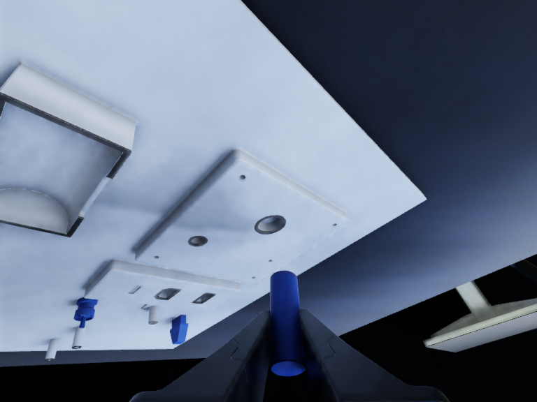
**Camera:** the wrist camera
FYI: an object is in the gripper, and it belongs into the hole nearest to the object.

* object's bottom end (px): (283, 278)
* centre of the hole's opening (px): (270, 225)
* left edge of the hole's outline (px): (257, 228)
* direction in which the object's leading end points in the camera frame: [0.00, -0.58, 0.81]
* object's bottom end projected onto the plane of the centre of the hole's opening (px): (270, 226)
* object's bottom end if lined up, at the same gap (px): (283, 277)
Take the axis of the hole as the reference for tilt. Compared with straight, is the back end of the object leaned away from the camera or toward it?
Toward the camera
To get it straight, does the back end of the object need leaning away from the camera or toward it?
Away from the camera
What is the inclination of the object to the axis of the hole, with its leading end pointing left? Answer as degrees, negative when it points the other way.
-9
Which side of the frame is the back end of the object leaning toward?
Left
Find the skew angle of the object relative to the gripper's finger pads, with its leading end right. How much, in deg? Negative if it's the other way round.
-1
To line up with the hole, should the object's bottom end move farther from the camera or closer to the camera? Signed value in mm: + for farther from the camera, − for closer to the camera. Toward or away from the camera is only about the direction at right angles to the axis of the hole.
-2.1
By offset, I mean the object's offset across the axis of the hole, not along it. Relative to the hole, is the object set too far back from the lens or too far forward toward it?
Too far back from the lens, 2.1 mm.
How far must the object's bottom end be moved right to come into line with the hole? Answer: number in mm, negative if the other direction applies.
0.4
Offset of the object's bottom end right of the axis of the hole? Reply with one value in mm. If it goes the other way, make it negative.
-0.4
